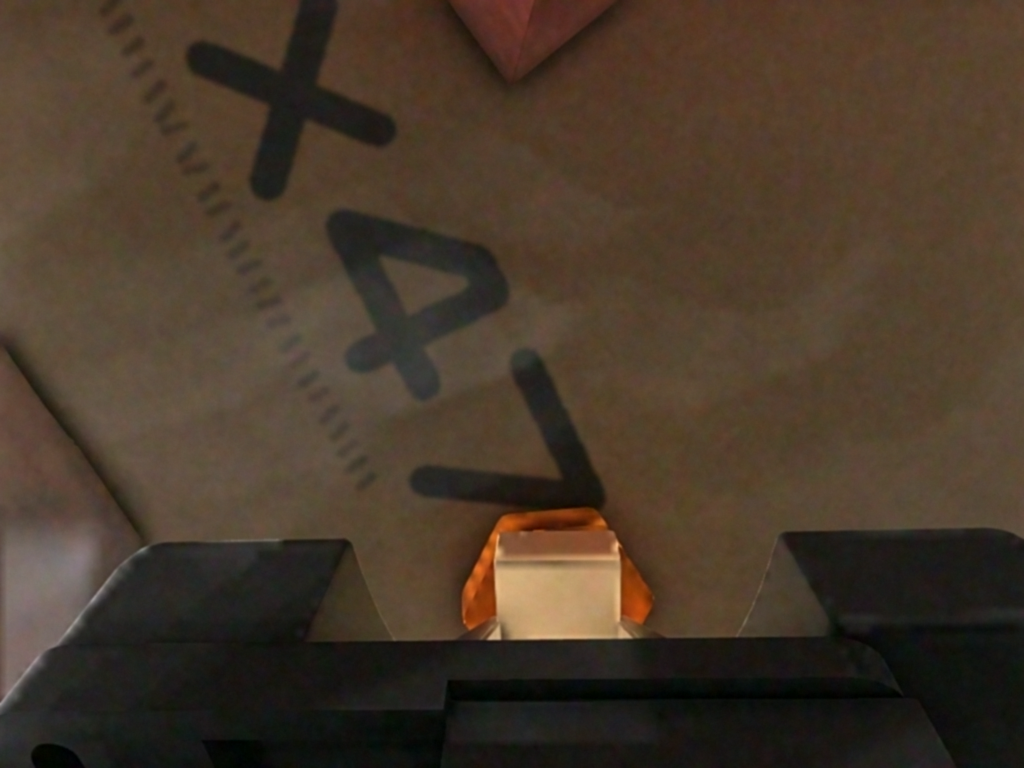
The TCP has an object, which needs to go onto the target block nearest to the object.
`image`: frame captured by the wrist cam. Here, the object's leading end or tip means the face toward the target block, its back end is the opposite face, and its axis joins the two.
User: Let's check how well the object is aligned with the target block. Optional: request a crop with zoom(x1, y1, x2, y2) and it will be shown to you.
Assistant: zoom(370, 428, 710, 768)
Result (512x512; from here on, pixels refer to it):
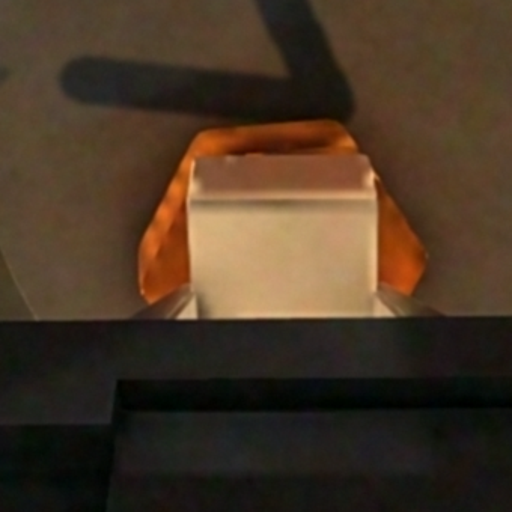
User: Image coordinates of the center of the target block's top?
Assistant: [286, 274]
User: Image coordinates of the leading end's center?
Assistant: [284, 307]
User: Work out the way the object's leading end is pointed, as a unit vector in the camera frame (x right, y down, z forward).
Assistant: [0.05, -0.23, 0.97]
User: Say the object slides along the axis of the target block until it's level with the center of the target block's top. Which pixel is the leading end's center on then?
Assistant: [273, 275]
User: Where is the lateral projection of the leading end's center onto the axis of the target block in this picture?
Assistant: [297, 306]
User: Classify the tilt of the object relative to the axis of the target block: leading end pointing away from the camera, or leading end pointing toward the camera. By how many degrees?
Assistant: Toward, 3°
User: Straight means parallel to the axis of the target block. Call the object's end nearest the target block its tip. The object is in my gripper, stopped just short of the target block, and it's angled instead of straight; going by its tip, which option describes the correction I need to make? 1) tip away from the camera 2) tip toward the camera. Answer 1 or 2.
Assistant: 1
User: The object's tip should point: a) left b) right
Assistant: a
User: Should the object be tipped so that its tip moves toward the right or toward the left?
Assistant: Its tip should move toward the left.
